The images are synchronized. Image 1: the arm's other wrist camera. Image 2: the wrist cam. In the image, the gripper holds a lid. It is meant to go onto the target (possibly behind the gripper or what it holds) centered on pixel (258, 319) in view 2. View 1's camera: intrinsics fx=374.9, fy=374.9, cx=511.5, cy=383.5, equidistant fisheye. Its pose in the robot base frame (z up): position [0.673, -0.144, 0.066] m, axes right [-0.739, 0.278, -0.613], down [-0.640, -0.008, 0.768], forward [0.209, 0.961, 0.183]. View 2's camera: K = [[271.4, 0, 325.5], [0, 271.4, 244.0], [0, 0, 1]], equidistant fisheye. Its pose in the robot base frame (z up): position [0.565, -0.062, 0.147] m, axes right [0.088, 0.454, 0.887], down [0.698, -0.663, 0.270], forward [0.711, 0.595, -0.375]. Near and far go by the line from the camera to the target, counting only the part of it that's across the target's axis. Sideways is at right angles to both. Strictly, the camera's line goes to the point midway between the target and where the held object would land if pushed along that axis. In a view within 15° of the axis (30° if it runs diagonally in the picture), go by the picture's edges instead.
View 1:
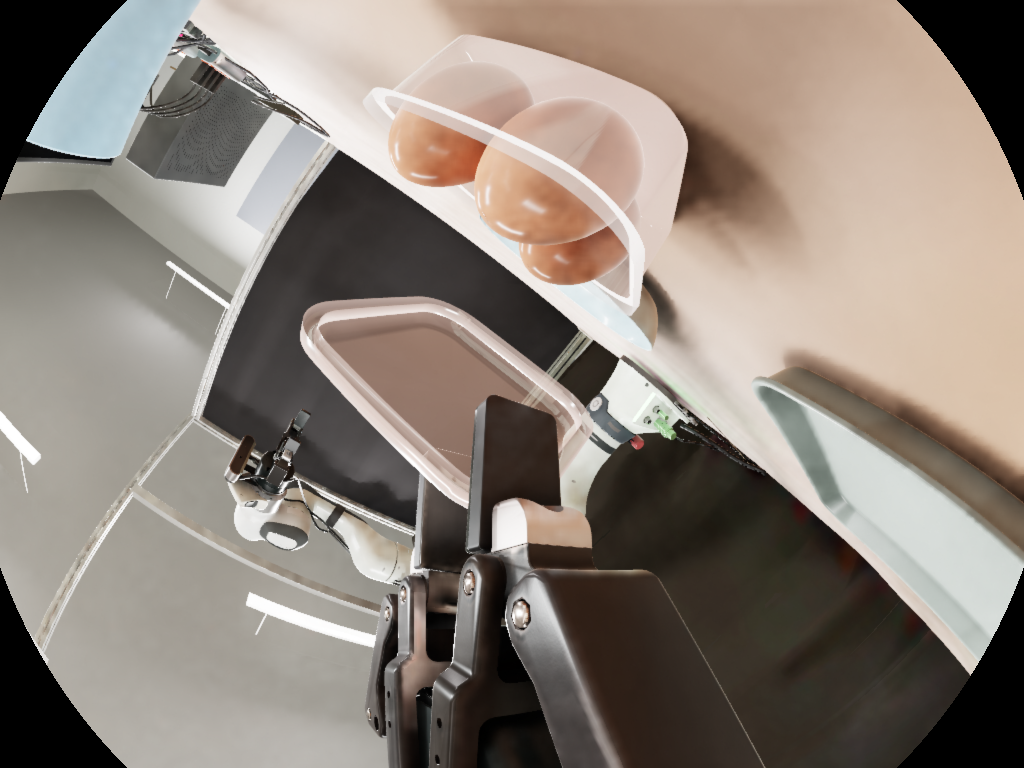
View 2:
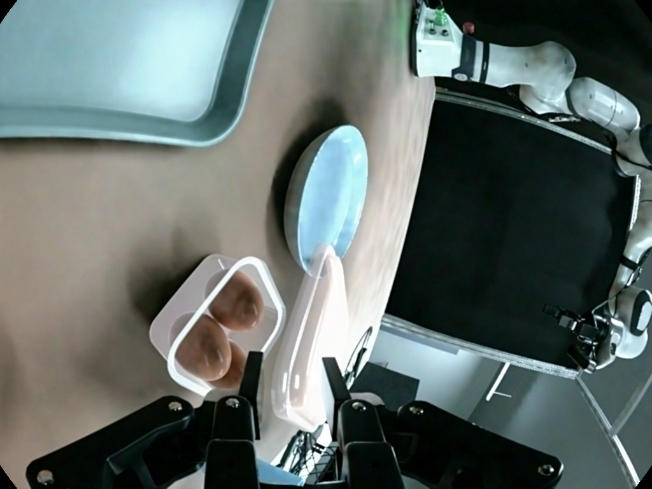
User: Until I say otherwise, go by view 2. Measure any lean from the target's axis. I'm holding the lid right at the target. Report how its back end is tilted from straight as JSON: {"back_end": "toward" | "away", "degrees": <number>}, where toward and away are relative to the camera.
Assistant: {"back_end": "away", "degrees": 2.6}

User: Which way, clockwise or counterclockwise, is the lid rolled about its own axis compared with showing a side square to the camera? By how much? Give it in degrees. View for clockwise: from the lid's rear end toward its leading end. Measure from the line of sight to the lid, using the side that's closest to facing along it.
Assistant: clockwise, 22.1°

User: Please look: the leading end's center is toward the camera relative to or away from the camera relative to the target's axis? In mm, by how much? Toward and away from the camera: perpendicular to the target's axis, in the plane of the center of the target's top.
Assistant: toward, 2.1 mm

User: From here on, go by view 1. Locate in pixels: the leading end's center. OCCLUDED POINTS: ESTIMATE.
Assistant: [465, 369]

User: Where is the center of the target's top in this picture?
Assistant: [534, 274]

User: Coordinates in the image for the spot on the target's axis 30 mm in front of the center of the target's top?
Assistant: [484, 337]

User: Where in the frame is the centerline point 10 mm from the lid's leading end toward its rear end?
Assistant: [454, 390]

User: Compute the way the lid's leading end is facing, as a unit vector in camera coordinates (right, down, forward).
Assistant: [0.50, -0.76, -0.41]

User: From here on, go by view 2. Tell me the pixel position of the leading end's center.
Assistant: [314, 346]

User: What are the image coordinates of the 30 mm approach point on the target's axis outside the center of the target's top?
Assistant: [295, 337]

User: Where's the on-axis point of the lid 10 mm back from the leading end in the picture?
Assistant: [330, 348]

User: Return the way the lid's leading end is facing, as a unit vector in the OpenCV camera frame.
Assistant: [-0.97, -0.07, 0.24]

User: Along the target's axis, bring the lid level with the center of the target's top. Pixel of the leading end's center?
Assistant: [257, 318]

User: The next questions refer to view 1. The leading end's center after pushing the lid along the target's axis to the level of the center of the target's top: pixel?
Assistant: [538, 276]

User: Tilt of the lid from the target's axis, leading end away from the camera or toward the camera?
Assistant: toward
